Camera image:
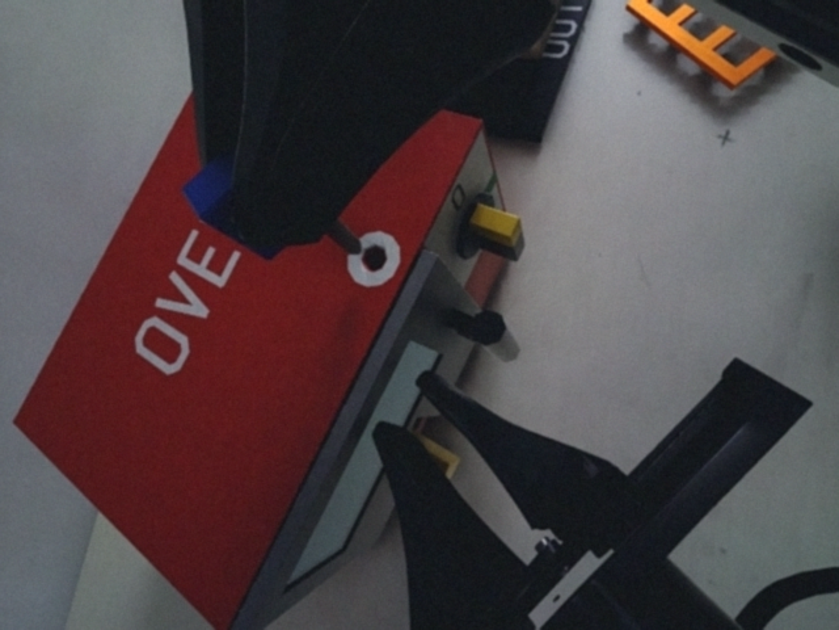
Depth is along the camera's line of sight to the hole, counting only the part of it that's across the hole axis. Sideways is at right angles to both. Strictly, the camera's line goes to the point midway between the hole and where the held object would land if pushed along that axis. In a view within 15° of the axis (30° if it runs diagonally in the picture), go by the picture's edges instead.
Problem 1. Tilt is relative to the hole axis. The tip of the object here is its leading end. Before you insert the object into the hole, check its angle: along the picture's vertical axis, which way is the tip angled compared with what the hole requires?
Down
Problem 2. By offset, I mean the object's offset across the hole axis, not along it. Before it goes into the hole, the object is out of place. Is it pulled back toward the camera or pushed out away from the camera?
Pushed out
